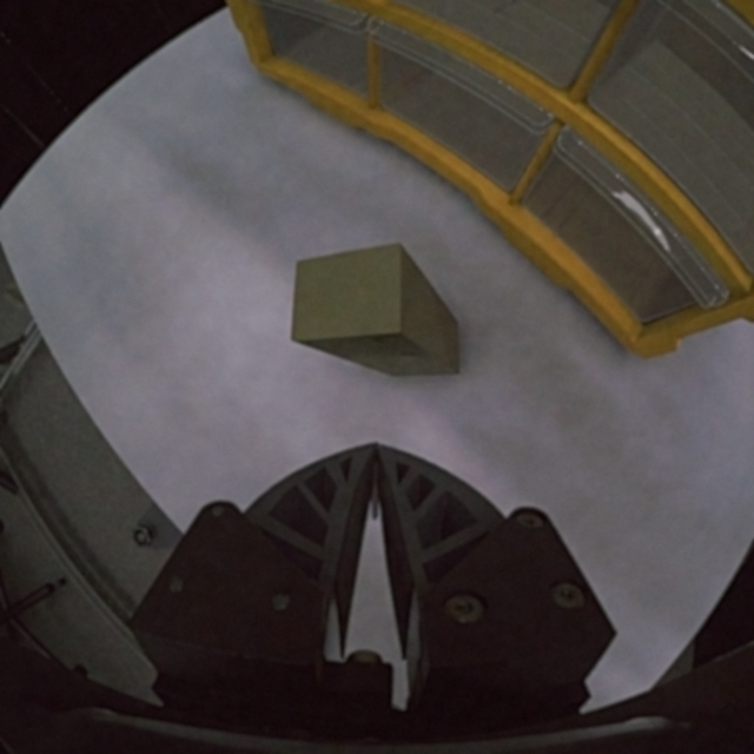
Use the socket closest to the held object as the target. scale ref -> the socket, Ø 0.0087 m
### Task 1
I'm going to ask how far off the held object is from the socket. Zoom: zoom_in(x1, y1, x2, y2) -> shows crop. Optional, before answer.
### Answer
zoom_in(210, 270, 510, 570)
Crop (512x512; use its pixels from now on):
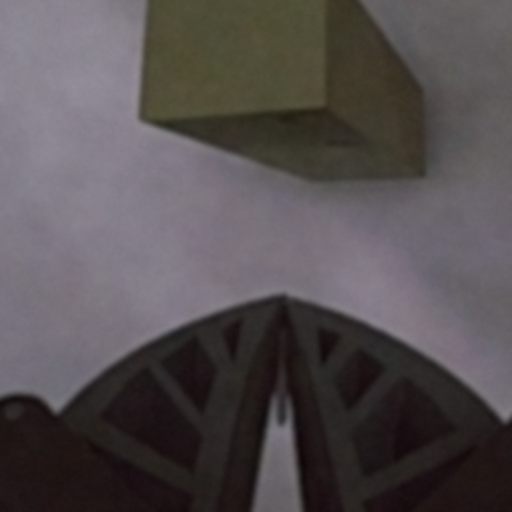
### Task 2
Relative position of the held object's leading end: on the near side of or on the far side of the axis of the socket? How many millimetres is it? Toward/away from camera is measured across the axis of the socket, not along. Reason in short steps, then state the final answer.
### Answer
Leading end at (283,299), socket at (300,119)
Gap along the axis ≈ 34.9 mm
Pushed straight in, it lands at (287,117)
Its miss has a component of 2.7 px to the near side
Scale that way ≈ 1.12 px/mm
Offset = 2.7 / 1.12 = 2.4 mm
=> 2.4 mm to the near side
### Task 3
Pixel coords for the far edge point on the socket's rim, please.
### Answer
(300,124)
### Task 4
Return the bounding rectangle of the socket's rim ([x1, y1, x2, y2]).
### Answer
[278, 115, 322, 124]
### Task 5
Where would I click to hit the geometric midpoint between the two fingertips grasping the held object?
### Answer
(282,360)
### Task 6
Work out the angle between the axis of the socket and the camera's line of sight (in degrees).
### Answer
78
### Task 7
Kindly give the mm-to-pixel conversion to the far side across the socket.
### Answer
1.1
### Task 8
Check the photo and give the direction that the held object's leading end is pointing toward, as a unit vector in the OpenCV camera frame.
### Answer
[0.02, -0.99, 0.12]
